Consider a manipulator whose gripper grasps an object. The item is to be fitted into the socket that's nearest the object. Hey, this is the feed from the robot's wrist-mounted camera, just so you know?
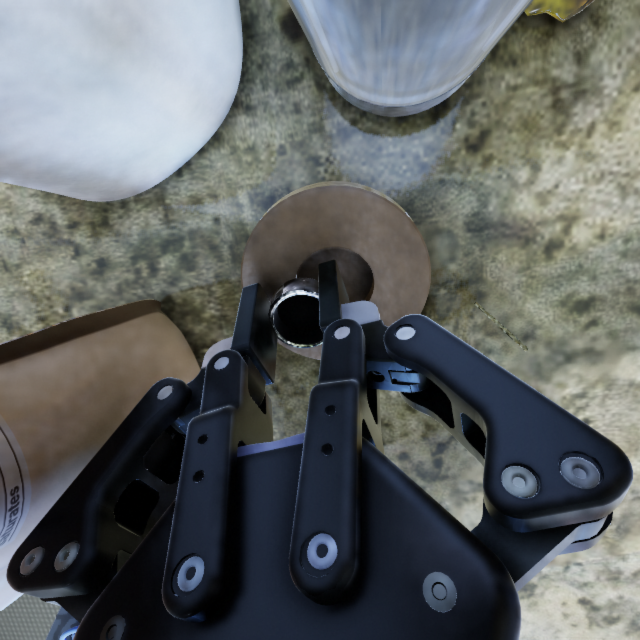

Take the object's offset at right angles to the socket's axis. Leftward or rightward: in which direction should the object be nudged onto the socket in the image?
Rightward
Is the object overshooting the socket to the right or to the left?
left
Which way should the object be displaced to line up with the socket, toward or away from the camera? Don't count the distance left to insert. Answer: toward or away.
toward
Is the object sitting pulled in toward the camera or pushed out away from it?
Pushed out away from the camera, 10.6 mm.
